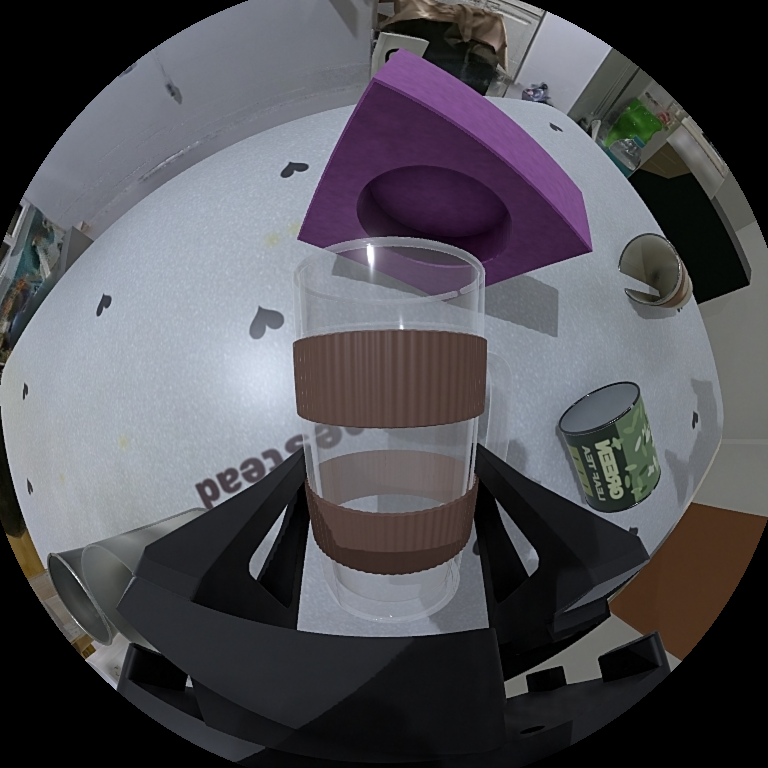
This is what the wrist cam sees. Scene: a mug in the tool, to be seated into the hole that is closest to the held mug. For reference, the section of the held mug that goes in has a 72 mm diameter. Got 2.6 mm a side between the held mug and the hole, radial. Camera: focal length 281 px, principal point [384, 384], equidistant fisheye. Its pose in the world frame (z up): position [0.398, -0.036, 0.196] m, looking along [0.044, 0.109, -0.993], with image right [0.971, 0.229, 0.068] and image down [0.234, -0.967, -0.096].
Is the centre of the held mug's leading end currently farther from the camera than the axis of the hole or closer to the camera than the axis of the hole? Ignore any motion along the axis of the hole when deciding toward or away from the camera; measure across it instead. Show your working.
Leading end at [388, 277], hole at [433, 225]
Gap along the axis ≈ 42.7 mm
Pushed straight in, it lands at [409, 200]
Its miss has a component of 19.7 px closer to the camera
Scale that way ≈ 1.34 px/mm
Offset = 19.7 / 1.34 = 14.7 mm
Final answer: closer
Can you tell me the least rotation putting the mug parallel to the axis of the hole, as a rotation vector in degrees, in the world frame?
[-9, 0, -14]
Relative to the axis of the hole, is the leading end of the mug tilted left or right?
left
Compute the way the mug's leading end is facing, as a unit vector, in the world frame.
[-0.25, 0.96, 0.15]
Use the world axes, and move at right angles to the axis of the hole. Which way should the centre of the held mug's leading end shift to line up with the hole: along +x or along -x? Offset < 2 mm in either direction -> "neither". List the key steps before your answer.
Move right ≈ 13.4 mm, along [1.00, 0.00, 0.04]
Move farther from the camera ≈ 14.6 mm, along [0.04, 0.00, -1.00]
x: 13.4 × 1.0 + 14.6 × 0.04 = 14.0 mm
Final answer: +x
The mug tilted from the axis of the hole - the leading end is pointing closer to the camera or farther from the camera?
closer
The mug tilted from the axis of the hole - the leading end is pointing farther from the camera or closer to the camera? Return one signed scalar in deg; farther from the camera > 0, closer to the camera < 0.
-9
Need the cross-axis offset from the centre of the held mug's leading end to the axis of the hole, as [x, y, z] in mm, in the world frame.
[14.0, 0.0, -14.1]
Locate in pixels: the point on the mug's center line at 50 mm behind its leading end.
[390, 409]
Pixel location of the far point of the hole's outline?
[421, 263]
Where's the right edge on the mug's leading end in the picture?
[479, 280]
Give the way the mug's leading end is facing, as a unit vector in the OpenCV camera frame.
[-0.02, -1.00, -0.05]
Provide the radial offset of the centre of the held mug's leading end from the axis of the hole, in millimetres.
19.9 mm
